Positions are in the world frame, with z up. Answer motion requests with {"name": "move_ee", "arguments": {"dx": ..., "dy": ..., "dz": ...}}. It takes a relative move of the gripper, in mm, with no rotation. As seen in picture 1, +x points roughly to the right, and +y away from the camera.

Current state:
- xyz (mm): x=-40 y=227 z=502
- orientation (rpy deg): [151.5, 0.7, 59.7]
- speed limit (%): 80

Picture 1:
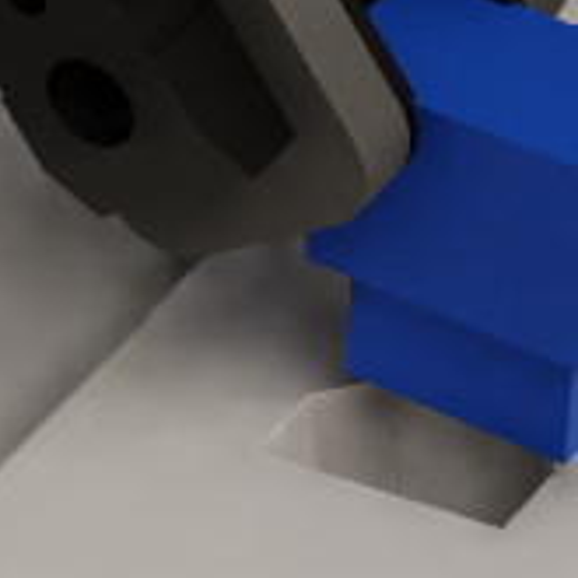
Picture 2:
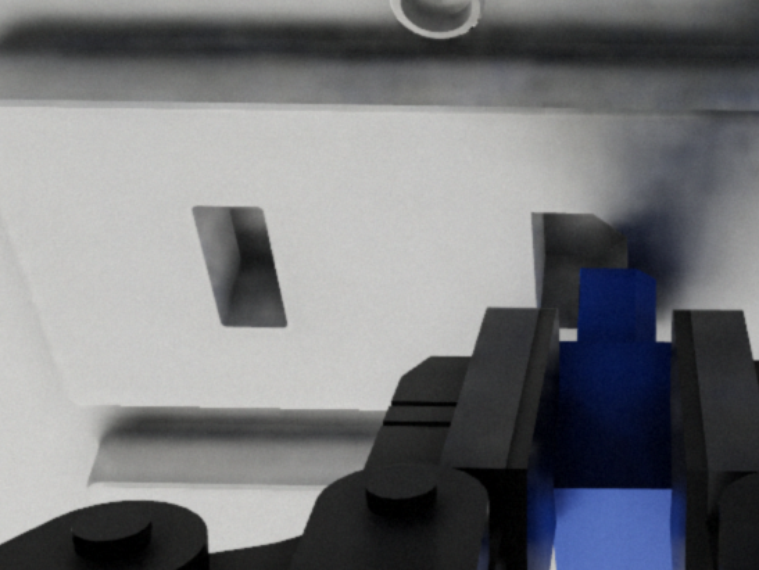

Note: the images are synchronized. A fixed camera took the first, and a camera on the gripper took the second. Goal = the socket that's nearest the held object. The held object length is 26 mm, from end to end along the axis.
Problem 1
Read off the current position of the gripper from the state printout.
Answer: x=-40 y=227 z=502

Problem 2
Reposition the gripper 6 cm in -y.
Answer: {"name": "move_ee", "arguments": {"dx": 0, "dy": -60, "dz": 0}}

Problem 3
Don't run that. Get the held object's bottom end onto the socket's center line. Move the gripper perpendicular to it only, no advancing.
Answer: {"name": "move_ee", "arguments": {"dx": -5, "dy": -2, "dz": 0}}
